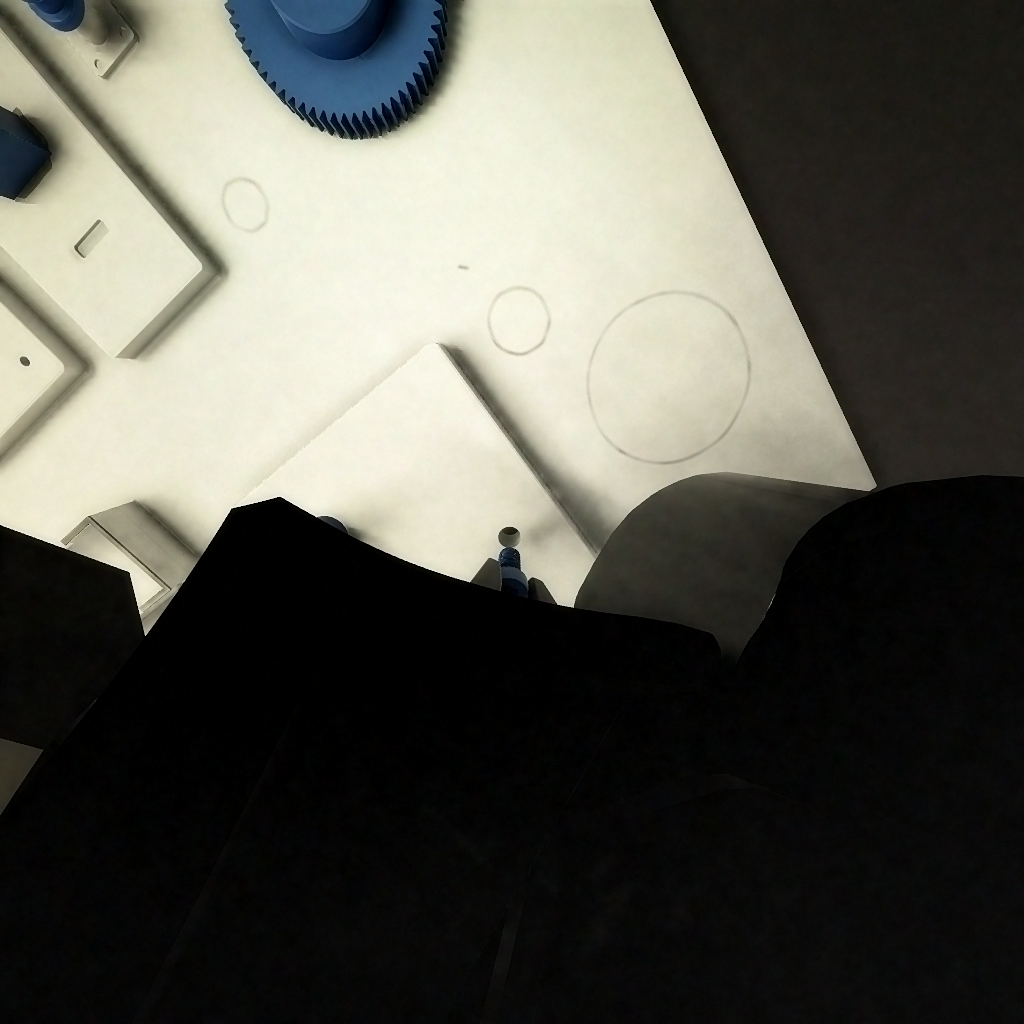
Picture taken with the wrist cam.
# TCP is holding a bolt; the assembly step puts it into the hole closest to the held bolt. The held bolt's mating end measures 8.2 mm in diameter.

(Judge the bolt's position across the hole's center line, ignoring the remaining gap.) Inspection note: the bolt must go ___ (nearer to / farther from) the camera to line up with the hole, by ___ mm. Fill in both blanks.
Nearer to, 3.4 mm

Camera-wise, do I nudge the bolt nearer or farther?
nearer

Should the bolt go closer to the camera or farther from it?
Closer
